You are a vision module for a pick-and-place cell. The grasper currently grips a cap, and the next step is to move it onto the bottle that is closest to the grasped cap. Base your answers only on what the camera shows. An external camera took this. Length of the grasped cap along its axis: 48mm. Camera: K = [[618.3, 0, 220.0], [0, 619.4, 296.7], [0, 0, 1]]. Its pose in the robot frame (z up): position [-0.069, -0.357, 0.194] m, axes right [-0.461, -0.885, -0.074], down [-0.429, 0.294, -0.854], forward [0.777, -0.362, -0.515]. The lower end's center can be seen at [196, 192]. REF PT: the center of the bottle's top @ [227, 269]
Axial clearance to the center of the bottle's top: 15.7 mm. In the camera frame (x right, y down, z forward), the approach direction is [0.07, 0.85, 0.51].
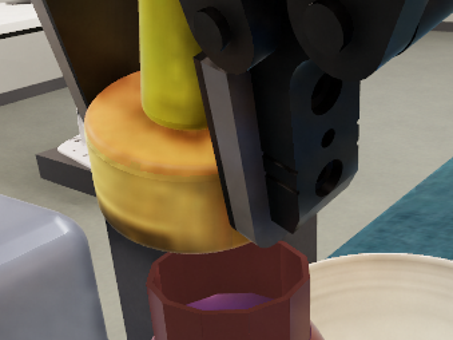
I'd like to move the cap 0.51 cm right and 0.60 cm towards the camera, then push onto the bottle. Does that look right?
Not yet. Tilt the cap's back end 2.6° left and 15.1° away from the camera, pivoting on its lower end. Then make that move, and slide it straight on.
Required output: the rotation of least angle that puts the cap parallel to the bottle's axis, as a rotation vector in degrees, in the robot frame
[4, 15, 0]
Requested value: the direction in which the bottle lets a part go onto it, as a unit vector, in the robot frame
[0.00, 0.00, -1.00]
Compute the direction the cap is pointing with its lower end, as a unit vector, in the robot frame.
[0.26, -0.07, -0.96]
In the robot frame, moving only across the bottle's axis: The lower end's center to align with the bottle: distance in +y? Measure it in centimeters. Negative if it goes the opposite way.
-0.22
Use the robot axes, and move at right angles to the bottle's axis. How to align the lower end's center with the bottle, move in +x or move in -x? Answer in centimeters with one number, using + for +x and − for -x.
-0.76
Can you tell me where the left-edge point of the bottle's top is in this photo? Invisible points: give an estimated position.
[146, 276]
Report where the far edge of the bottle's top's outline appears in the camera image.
[223, 234]
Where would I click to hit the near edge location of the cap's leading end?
[199, 258]
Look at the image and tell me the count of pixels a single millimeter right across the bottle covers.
4.7
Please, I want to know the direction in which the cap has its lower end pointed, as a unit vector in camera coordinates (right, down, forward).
[0.01, 0.69, 0.72]
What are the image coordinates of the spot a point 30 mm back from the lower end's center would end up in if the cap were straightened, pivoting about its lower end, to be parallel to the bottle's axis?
[181, 38]
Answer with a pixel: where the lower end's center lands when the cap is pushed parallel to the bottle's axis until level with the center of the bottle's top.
[203, 258]
